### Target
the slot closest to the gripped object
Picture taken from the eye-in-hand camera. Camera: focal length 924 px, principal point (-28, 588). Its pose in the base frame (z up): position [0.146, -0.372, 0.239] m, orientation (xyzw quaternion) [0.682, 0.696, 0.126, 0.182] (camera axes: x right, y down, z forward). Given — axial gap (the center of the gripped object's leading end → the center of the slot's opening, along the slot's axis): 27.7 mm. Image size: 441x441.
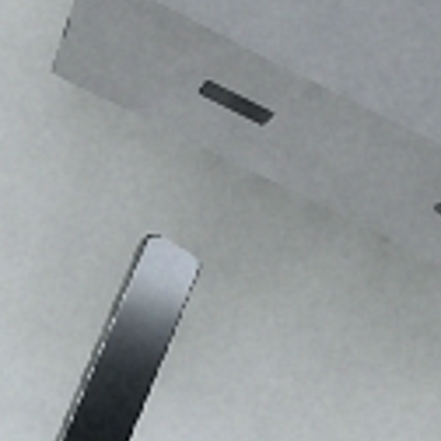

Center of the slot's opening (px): (235, 103)
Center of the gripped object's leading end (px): (172, 247)
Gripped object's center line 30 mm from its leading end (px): (102, 411)
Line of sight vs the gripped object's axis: 67°
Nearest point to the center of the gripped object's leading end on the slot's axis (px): (169, 255)
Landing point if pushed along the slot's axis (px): (240, 92)

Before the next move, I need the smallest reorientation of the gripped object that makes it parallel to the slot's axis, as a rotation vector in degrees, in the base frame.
[1, 3, 0]

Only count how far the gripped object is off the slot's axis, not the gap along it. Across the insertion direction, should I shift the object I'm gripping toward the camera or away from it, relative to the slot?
I should shift it away from the camera.

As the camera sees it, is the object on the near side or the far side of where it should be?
the near side

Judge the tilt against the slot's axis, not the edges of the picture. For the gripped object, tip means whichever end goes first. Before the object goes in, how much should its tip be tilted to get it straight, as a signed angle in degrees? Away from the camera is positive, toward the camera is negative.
-3°

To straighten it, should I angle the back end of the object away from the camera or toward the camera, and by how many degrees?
Away from the camera, 3 degrees

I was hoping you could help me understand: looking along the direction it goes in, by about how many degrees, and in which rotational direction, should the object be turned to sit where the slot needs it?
11° counterclockwise

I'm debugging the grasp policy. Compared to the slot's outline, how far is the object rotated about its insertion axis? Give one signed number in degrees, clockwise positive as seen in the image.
11°

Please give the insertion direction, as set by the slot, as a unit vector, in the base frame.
[-0.85, 0.36, -0.37]

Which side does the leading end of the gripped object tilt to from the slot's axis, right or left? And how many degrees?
0°

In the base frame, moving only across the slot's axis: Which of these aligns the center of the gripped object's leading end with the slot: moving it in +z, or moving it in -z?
-z
